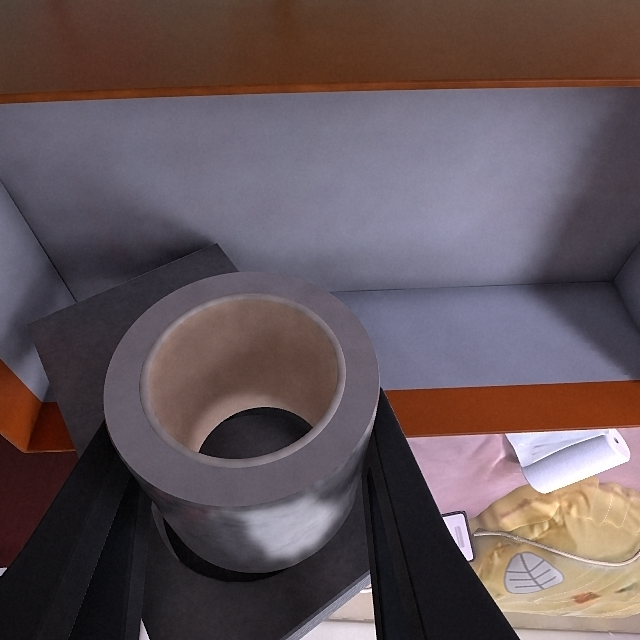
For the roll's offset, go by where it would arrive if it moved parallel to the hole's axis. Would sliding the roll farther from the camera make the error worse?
No
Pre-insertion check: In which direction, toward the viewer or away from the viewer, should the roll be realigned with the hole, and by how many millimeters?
Away from the viewer, 6.8 mm
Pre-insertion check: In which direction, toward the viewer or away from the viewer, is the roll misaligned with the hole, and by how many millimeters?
Toward the viewer, 6.8 mm
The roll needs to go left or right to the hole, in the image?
Left
